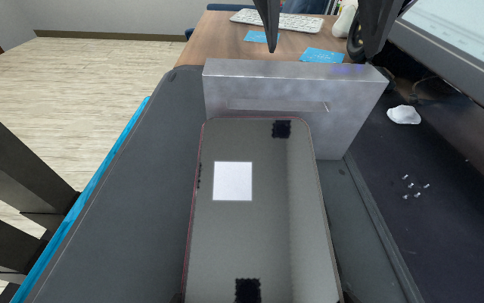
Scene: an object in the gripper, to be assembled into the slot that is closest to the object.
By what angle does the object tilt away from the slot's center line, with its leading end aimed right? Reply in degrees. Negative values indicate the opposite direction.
2.3
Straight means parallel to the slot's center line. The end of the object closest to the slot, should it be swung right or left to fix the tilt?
It should be swung left.
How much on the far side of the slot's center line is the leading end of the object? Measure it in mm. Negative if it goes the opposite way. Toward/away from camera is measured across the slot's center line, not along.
3
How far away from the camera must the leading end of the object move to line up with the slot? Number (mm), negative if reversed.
-3
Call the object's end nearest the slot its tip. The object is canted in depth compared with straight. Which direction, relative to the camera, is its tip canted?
Toward the camera
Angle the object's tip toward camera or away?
away
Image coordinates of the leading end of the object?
(254, 118)
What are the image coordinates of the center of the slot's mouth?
(279, 105)
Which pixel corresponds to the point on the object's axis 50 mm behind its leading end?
(259, 181)
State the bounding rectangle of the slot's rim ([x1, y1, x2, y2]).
[226, 98, 334, 112]
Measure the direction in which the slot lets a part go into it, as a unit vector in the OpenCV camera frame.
[0.00, -0.73, 0.69]
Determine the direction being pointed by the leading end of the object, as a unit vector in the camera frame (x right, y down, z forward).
[-0.02, -0.88, 0.47]
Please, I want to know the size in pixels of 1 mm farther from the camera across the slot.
1.1
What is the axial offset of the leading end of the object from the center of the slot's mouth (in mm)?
6 mm
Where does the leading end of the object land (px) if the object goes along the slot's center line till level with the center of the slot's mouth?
(254, 113)
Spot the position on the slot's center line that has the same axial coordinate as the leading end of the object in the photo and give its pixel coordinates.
(280, 110)
